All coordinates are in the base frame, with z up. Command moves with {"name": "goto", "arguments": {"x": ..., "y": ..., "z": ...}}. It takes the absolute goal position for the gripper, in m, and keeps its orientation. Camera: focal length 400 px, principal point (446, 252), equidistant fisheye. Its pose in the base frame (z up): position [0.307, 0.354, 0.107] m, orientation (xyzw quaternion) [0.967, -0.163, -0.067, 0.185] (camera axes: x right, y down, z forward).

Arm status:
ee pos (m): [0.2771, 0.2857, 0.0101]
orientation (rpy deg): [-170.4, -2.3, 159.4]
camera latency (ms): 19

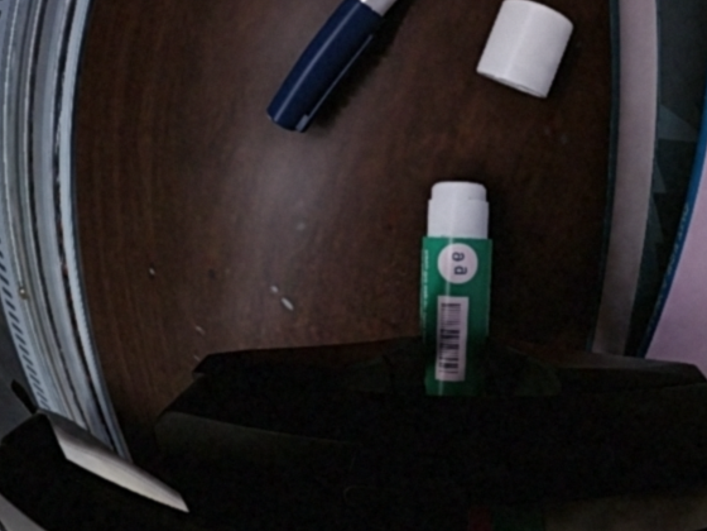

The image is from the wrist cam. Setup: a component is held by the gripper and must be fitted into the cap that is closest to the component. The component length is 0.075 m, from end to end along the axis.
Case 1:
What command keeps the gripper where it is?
{"name": "goto", "arguments": {"x": 0.2771, "y": 0.2857, "z": 0.0101}}
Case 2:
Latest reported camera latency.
19 ms
